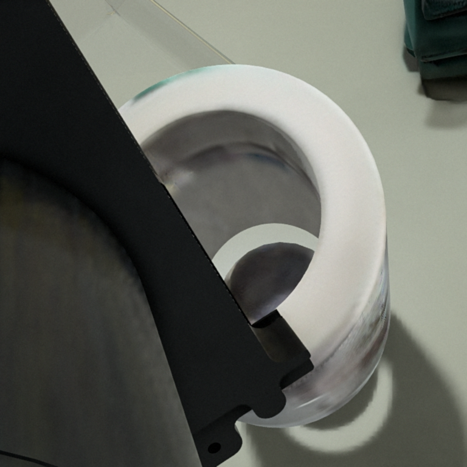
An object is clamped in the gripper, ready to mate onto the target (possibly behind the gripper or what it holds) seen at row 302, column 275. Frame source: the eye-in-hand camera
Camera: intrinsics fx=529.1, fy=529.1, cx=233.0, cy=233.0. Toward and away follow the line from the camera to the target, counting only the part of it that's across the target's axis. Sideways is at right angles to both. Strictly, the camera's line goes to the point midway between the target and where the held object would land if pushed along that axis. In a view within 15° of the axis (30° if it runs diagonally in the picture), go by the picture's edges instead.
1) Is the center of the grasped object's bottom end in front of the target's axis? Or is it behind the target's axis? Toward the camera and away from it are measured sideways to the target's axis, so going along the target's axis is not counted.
In front

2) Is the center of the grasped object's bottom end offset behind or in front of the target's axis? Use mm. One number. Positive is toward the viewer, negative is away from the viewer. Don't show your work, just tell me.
2

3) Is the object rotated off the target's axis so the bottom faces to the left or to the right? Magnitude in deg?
1° right

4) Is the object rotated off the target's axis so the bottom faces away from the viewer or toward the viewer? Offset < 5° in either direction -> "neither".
neither

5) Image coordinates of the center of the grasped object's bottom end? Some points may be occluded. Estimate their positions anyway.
(271, 297)

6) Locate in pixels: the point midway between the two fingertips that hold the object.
(83, 268)

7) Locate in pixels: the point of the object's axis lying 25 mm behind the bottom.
(261, 282)

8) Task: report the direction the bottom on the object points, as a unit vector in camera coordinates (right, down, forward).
[0.25, 0.38, 0.89]

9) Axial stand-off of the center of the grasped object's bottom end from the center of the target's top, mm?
15 mm

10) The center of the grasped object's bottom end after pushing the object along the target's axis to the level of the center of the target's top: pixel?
(277, 306)
